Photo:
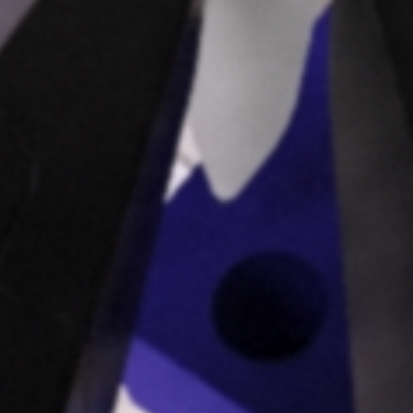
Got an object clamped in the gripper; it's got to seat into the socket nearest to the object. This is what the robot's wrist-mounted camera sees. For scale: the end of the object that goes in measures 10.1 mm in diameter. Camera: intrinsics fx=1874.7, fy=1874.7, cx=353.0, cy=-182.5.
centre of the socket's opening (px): x=269, y=304
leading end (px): x=223, y=201
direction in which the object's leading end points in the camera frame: [-0.13, 0.62, 0.78]
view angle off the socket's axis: 27 degrees
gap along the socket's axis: 8 mm
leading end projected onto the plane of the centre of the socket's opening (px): x=236, y=239
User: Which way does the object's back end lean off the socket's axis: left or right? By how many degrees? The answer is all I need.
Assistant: 12 degrees right
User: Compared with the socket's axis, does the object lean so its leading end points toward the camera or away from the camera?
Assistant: away
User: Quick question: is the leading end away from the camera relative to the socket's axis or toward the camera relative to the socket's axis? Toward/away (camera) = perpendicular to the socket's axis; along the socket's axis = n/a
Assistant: away
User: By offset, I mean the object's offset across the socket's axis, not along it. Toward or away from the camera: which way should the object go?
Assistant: Toward the camera
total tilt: 14 degrees
